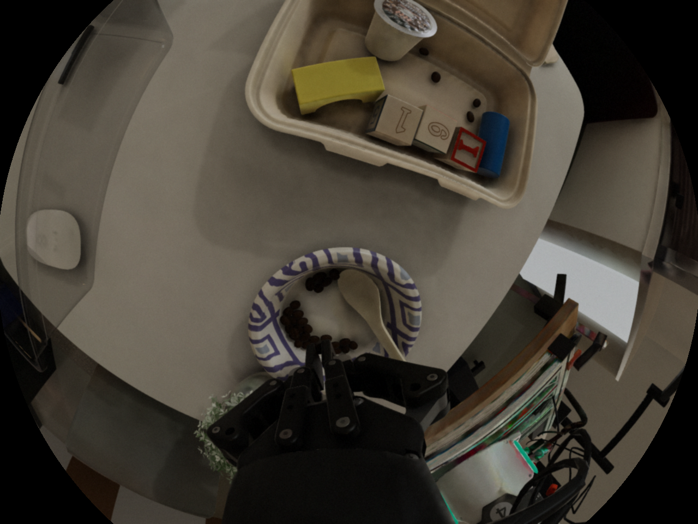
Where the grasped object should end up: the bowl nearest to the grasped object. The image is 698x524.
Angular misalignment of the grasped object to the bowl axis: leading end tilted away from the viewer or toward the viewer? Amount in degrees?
Can't tell exactly from this view: somewhere between 0.0° and 31.0° away. I'd look again from closer, or from another side.
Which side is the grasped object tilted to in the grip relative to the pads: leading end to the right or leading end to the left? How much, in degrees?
Unclear from this view: probably between 31.0° left and 7.0° right. I'd look again from closer, or from another side.
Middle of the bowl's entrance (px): [340, 337]
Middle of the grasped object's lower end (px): [320, 347]
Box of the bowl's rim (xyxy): [258, 262, 413, 390]
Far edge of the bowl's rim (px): [351, 387]
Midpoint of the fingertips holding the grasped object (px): [322, 352]
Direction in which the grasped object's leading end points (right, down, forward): [-0.18, -0.05, 0.98]
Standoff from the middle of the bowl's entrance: 7.2 mm
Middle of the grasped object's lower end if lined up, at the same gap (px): [341, 342]
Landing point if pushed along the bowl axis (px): [319, 342]
